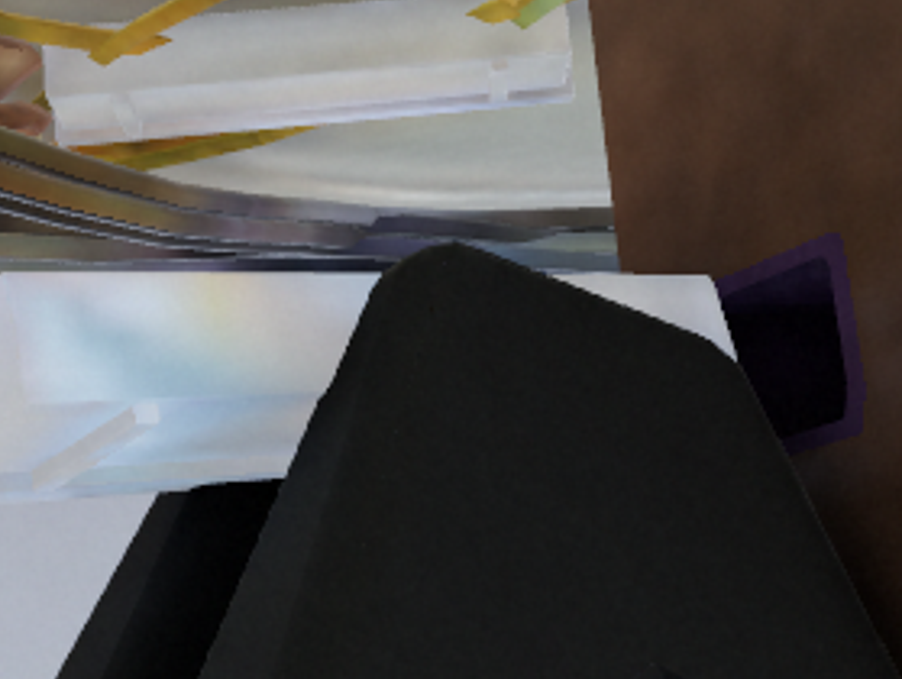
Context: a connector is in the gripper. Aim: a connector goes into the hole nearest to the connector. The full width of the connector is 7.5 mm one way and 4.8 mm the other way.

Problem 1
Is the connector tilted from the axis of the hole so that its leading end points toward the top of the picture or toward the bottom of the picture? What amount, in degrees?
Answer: Up, 1°

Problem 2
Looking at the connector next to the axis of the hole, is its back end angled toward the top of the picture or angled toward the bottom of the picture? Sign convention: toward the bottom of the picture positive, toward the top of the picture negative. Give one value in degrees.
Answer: 1

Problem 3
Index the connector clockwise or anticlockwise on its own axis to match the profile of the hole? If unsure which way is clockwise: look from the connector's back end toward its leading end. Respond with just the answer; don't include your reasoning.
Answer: Clockwise

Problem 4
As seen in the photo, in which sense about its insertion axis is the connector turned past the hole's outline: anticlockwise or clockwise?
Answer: anticlockwise

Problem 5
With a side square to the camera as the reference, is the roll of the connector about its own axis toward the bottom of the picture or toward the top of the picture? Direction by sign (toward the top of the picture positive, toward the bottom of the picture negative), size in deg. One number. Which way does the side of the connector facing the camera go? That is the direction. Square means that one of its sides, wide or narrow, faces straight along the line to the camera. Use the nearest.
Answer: 19

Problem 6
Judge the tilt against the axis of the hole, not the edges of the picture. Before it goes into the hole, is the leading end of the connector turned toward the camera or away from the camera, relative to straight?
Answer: away

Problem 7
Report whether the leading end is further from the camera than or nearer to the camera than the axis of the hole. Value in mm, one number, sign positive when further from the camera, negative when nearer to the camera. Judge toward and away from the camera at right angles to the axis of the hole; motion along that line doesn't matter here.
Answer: 4.5
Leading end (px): (673, 366)
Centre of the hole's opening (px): (770, 359)
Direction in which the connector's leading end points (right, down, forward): [0.71, 0.11, 0.70]
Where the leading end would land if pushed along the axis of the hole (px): (701, 366)
